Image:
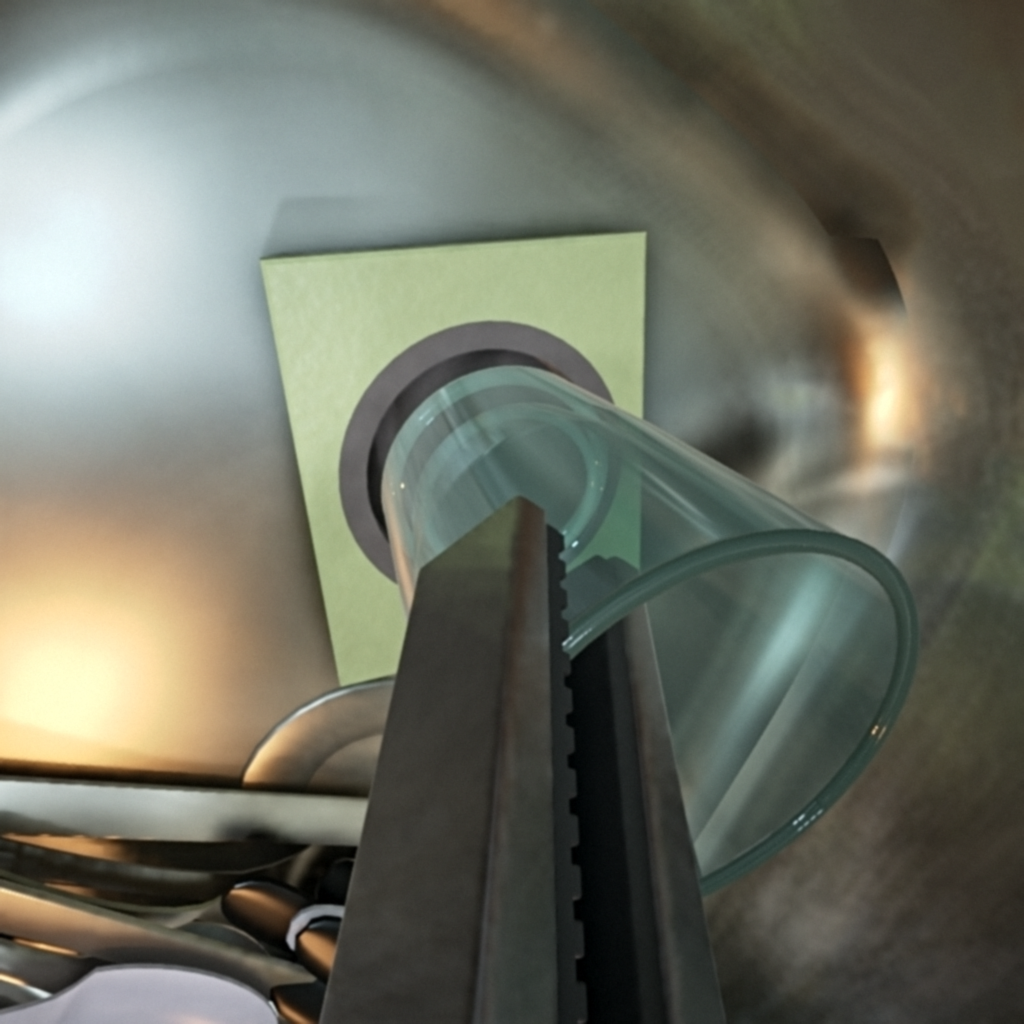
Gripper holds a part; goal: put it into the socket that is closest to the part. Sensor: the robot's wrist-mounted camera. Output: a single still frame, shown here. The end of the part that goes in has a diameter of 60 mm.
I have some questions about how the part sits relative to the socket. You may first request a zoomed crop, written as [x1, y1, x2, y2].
[290, 330, 890, 930]
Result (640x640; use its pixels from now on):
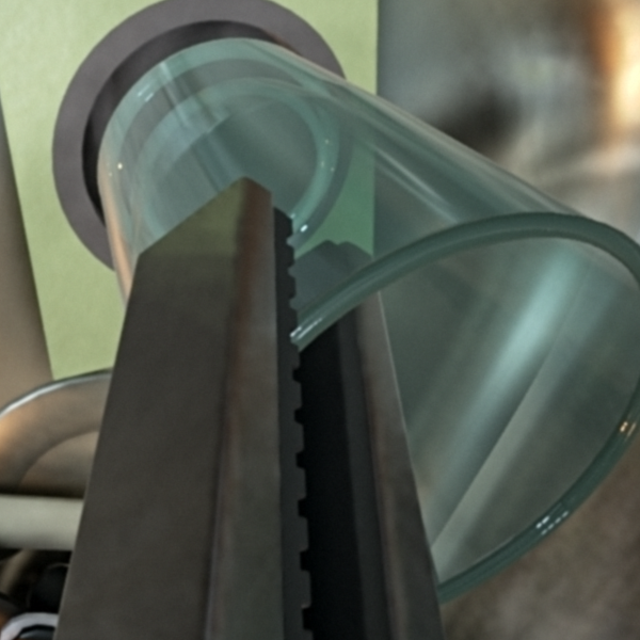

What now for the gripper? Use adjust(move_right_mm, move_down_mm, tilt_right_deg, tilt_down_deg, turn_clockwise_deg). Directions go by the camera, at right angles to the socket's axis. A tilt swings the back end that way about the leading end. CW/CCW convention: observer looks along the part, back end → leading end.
adjust(-0.5, 0.1, -1, -8, 0)

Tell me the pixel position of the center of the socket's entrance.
(213, 152)

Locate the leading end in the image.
(221, 157)

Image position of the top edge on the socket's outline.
(211, 20)

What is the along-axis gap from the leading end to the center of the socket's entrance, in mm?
5 mm

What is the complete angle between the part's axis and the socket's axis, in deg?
8 degrees
